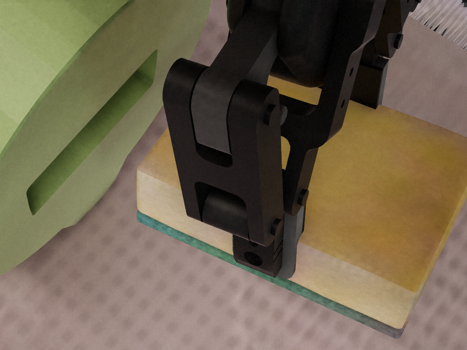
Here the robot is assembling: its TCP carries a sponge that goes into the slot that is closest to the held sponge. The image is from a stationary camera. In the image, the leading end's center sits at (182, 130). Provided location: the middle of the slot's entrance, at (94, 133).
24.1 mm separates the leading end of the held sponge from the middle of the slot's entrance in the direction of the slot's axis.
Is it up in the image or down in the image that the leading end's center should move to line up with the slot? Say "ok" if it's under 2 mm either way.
Down
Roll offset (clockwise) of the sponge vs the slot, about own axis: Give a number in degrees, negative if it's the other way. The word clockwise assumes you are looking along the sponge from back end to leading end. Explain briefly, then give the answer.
Across its leading end, its midline runs from (132, 195) to (226, 72)
Matched to the slot, that would run from (135, 209) to (226, 57)
So it's rolled about 15° clockwise
Answer: 15
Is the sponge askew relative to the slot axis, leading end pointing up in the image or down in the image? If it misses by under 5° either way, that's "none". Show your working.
Leading end at (182, 130)
50 mm back along its center line: (307, 183)
If it were straight, that would be at (290, 215)
The difference has a component of 34.3 px up in the image
At about 2.85 px/mm, that's 34.3 / 2.85 = 12.0 mm
Its back end leans asin(12.0 / 50) = 14° that way, so its leading end points down in the image
Answer: Down
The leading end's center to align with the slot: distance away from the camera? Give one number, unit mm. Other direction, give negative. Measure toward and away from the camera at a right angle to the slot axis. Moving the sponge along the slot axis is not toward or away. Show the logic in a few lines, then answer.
Leading end at (182, 130), slot at (94, 133)
Gap along the axis ≈ 24.1 mm
Pushed straight in, it lands at (131, 91)
Its miss has a component of 3.9 px away from the camera
Scale that way ≈ 0.7 px/mm
Offset = 3.9 / 0.7 = 5.6 mm
Answer: -5.6
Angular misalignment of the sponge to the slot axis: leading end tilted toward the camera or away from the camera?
Away
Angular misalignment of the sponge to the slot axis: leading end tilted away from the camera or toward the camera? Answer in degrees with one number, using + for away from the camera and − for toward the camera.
10
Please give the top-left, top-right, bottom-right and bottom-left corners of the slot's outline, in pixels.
(158, 46), (153, 82), (32, 217), (25, 191)
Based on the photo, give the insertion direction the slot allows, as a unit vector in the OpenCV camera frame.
[-0.78, -0.62, 0.10]
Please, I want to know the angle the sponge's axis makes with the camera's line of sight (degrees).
71°
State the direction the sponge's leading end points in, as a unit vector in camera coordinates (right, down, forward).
[-0.87, -0.40, 0.28]
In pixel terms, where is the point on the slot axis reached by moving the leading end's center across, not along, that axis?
(145, 173)
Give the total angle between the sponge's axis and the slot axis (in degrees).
17°
